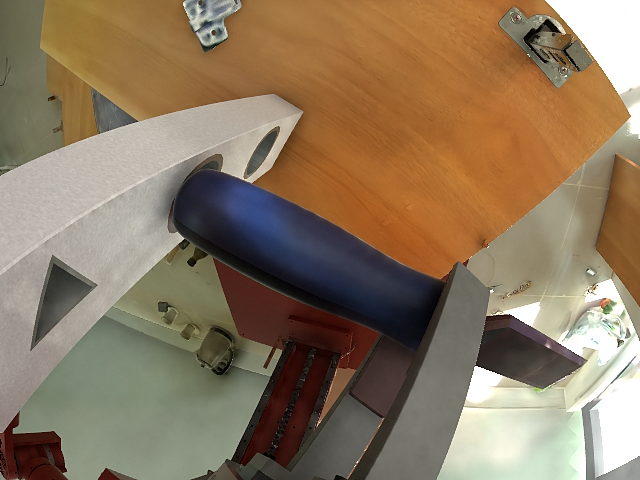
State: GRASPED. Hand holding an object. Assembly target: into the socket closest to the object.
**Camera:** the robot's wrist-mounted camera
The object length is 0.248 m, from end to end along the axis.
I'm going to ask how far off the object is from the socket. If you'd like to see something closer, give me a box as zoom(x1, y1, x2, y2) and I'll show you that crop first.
zoom(60, 50, 450, 440)
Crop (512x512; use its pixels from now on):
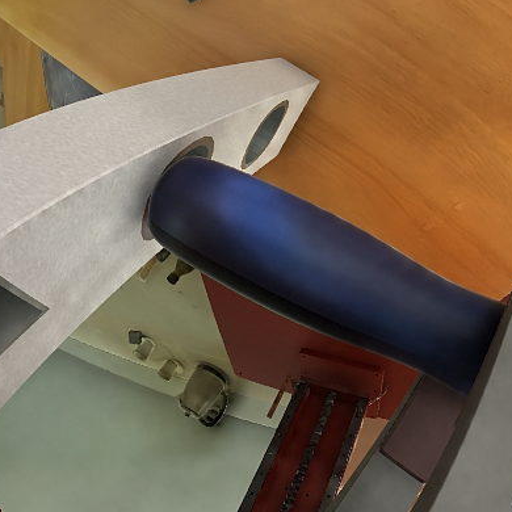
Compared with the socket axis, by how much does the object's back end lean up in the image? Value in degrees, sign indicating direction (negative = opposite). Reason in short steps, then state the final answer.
Leading end at [160, 190]
50 mm back along its center line: [310, 266]
If it were straight, that would be at [300, 284]
The difference has a component of 21.2 px up in the image
At about 3.5 px/mm, that's 21.2 / 3.5 = 6.1 mm
Its back end leans asin(6.1 / 50) = 7° that way, so its leading end points down in the image
=> 7
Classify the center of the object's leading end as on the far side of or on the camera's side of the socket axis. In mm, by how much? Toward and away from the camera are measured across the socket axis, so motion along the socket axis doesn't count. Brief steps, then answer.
Leading end at [160, 190], socket at [178, 189]
Gap along the axis ≈ 1.6 mm
Pushed straight in, it lands at [156, 187]
Its miss has a component of 19.5 px towards the camera
Scale that way ≈ 1.07 px/mm
Offset = 19.5 / 1.07 = 18.2 mm
=> Camera's side, 18.2 mm
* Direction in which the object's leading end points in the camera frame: [-0.89, -0.44, -0.11]
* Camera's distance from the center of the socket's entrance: 13.8 cm
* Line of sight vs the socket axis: 71 deg
